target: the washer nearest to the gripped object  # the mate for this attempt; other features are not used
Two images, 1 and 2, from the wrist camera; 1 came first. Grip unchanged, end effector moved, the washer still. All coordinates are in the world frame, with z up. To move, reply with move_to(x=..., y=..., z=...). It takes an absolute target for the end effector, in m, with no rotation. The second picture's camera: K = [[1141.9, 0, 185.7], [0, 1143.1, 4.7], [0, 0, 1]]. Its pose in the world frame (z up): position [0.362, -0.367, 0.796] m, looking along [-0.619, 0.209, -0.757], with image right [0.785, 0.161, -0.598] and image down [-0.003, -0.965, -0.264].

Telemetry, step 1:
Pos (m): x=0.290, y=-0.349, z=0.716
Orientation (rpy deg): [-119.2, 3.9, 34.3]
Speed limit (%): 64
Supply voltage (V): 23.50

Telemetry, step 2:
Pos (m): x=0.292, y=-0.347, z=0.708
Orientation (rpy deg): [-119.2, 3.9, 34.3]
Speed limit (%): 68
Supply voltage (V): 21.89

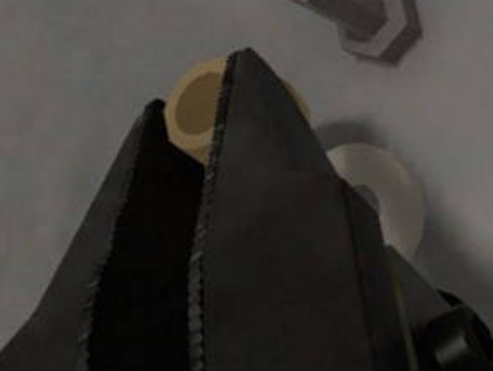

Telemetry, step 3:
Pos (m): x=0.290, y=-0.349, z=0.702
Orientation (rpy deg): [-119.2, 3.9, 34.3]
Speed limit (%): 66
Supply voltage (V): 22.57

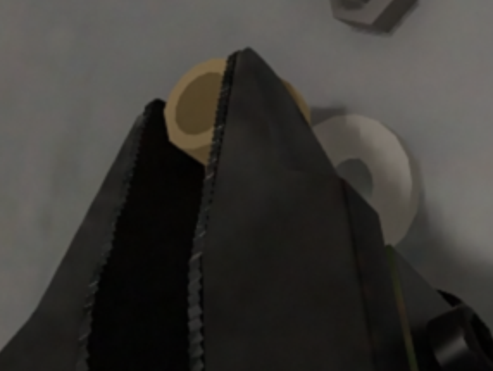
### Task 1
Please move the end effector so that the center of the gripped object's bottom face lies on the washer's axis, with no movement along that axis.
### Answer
move_to(x=0.295, y=-0.352, z=0.702)
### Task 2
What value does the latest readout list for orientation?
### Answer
[-119.2, 3.9, 34.3]
